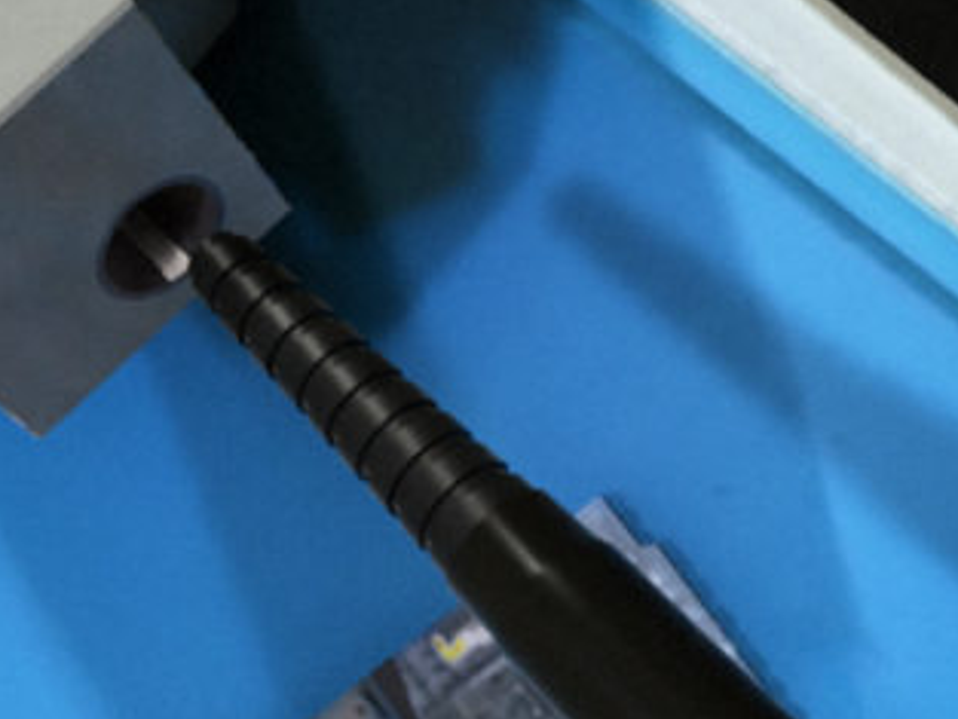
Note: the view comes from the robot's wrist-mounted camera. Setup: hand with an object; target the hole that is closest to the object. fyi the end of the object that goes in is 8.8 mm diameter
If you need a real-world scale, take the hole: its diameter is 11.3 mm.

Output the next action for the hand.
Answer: Tilt the object's back end 4° to the near side, pivoting on its leading end. Move the object 2 mm left and 3 mm to the far side. Then guide it straight in.
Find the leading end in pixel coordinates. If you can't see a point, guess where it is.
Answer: [211, 254]
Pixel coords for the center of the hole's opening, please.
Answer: [161, 238]
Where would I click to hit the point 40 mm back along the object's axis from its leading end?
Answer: [532, 574]
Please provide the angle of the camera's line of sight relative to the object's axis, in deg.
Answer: 58°
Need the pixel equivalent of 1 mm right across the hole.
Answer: 11.8
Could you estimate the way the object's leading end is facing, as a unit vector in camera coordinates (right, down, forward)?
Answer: [-0.68, -0.66, 0.33]
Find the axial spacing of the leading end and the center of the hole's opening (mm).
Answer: 6 mm
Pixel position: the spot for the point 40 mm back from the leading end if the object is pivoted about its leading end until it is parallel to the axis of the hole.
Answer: [517, 569]
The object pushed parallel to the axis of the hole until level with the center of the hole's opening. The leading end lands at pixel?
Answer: [166, 208]
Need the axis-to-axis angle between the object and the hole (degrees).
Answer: 4°
